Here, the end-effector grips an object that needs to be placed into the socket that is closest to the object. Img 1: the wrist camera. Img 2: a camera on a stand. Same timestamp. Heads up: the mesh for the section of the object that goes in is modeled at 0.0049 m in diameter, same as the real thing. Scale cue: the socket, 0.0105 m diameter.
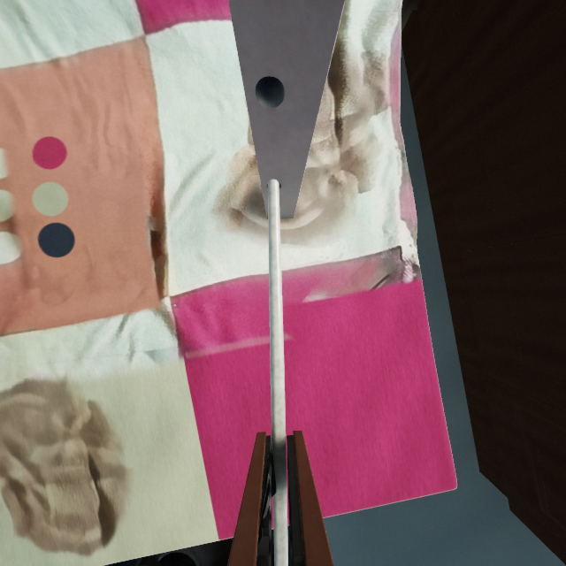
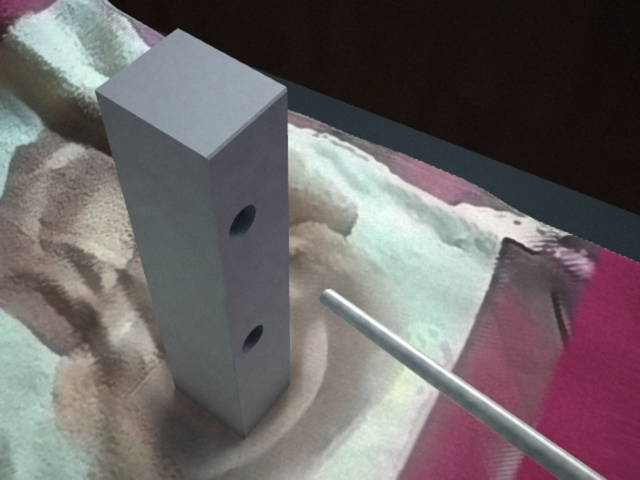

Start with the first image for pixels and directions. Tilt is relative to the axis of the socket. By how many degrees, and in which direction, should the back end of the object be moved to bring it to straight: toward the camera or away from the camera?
4.6°, toward the camera
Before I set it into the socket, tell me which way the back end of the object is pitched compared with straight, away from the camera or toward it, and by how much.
Away from the camera by 4.6°
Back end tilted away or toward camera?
away
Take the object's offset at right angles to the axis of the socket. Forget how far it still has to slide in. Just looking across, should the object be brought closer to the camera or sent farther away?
closer
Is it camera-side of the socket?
No.
